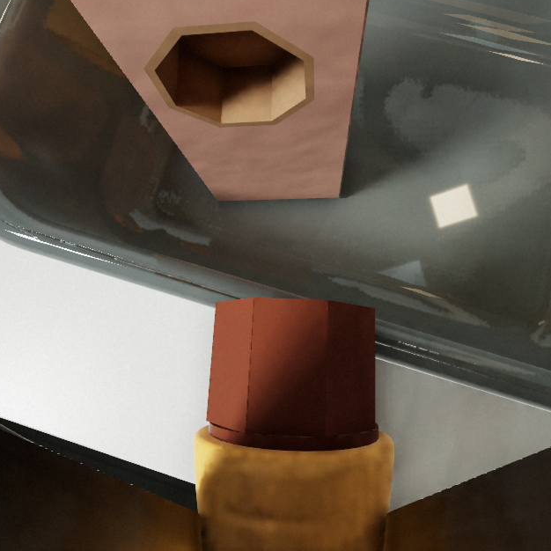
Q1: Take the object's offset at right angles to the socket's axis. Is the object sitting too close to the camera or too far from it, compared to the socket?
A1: Too close
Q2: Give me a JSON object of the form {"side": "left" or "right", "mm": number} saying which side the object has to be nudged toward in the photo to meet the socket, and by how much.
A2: {"side": "left", "mm": 13}
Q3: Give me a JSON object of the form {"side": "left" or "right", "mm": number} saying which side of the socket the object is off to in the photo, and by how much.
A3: {"side": "right", "mm": 13}
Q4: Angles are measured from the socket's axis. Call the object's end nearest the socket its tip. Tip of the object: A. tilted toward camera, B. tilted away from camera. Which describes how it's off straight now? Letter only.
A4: B
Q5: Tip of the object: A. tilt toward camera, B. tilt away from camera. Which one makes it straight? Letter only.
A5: A
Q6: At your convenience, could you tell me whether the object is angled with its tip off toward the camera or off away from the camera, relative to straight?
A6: Away
